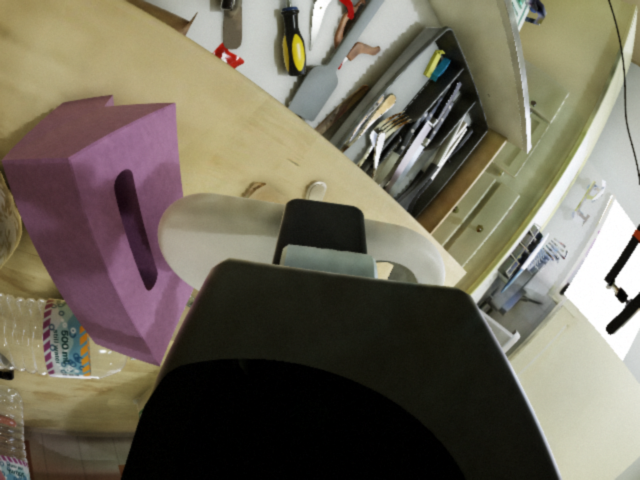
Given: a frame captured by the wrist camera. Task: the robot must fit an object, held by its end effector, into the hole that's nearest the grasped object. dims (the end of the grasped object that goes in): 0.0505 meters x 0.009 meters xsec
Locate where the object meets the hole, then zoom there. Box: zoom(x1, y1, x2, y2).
zoom(90, 100, 290, 300)
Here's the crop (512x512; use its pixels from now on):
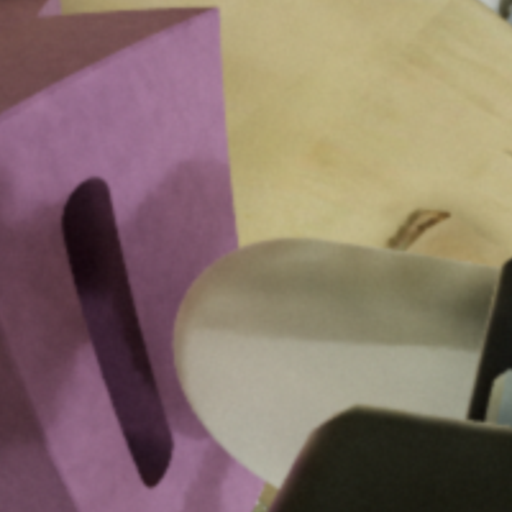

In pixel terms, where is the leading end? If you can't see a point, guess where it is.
[183, 365]

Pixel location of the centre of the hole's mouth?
[121, 350]

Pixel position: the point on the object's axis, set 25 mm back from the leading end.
[334, 399]

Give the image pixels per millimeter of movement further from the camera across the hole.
3.7

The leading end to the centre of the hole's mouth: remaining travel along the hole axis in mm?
8.3 mm

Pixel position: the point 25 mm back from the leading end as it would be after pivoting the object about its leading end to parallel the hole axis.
[337, 390]

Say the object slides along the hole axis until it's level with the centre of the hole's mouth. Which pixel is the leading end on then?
[138, 357]

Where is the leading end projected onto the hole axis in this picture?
[167, 358]

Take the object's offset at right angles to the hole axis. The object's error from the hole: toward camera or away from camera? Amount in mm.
Away from camera, 5.2 mm.

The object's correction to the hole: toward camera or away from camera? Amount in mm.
Toward camera, 5.2 mm.

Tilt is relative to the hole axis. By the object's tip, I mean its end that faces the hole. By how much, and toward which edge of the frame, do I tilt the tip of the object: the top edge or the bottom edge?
2.8° toward the bottom edge

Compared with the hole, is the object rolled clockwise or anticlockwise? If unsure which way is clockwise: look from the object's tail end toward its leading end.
anticlockwise

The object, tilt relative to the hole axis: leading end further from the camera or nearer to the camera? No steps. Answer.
further

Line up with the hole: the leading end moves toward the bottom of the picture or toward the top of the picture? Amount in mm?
up, 0.6 mm
